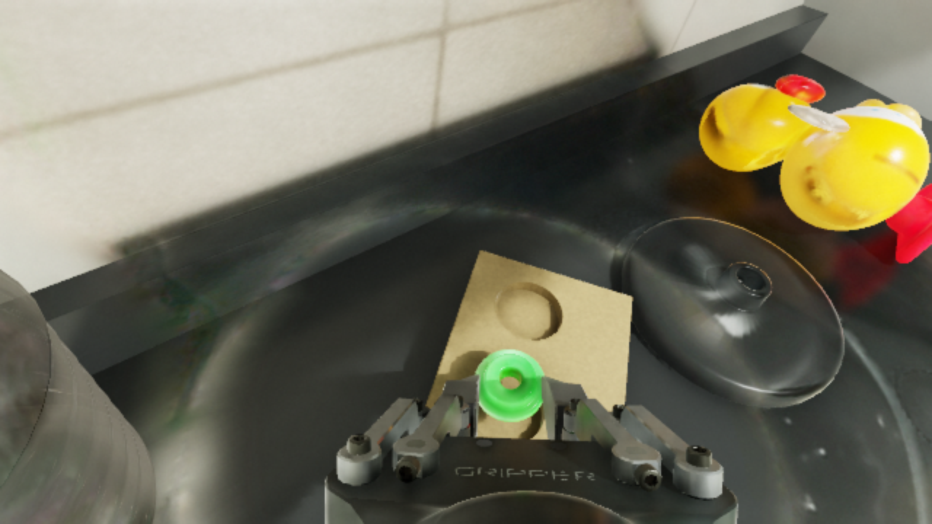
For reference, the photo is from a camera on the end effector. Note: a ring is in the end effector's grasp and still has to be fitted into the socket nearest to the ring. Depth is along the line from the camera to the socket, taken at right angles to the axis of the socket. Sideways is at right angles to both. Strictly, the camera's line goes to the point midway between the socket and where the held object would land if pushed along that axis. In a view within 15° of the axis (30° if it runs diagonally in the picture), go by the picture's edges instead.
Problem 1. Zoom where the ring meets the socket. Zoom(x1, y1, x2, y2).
zoom(420, 330, 570, 480)
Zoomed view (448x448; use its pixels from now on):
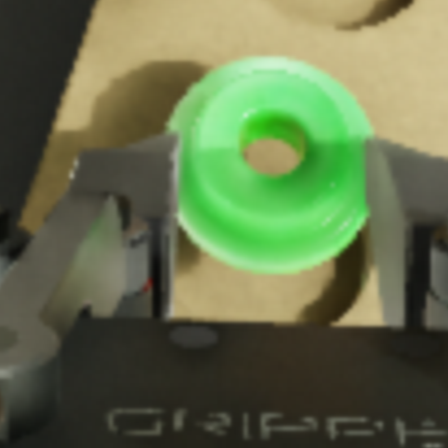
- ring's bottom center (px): (269, 168)
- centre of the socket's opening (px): (260, 220)
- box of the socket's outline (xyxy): [143, 112, 377, 339]
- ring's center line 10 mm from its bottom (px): (271, 147)
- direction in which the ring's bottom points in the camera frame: [0.04, 0.53, 0.85]
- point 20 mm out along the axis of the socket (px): (287, 166)
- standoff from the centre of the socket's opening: 13.1 mm
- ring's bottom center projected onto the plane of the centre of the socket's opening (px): (252, 203)
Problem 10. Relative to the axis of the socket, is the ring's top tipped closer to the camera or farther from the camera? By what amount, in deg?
closer, 11 degrees
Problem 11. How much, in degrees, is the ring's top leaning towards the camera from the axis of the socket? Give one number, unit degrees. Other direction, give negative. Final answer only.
11
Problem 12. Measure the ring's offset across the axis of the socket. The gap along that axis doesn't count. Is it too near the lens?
No
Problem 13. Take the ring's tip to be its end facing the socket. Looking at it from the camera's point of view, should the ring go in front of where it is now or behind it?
front
